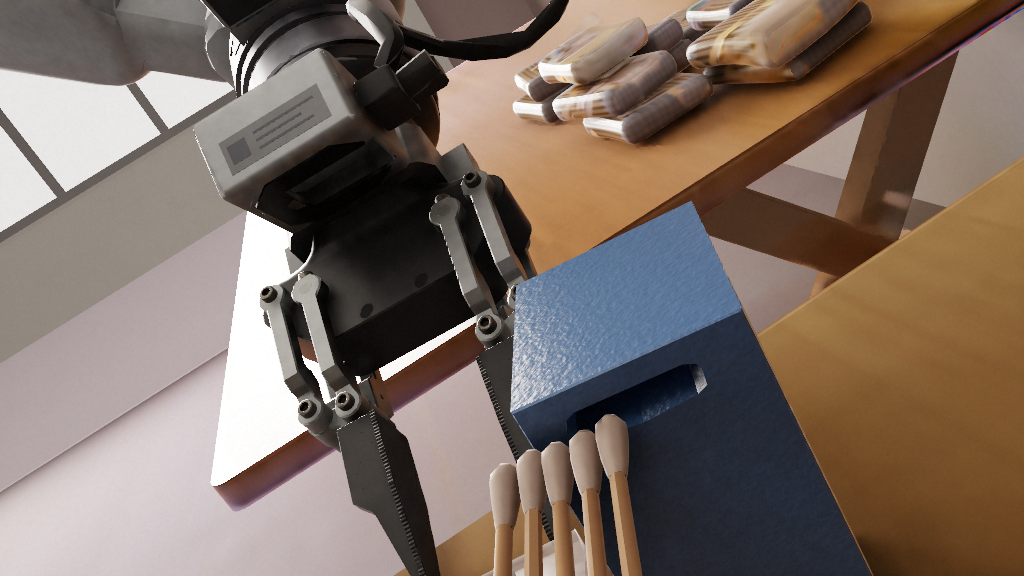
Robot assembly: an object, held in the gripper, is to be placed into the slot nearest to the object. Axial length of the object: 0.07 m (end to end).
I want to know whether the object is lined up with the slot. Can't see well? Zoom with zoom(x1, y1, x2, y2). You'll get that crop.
zoom(360, 116, 820, 576)
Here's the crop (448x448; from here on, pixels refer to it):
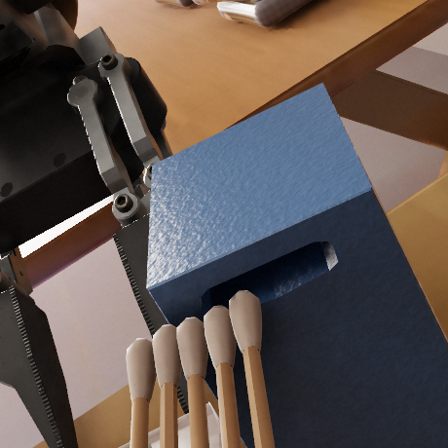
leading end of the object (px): [194, 319]
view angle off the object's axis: 34°
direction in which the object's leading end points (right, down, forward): [0.02, -0.41, 0.91]
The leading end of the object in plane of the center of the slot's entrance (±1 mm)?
no
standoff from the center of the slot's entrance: 3 mm
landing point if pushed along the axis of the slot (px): [194, 308]
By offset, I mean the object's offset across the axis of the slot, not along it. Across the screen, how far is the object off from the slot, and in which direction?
11 mm to the left
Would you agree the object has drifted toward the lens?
No
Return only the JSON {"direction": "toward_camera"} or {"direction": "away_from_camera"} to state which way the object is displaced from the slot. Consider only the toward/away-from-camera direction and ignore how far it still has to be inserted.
{"direction": "away_from_camera"}
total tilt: 0°
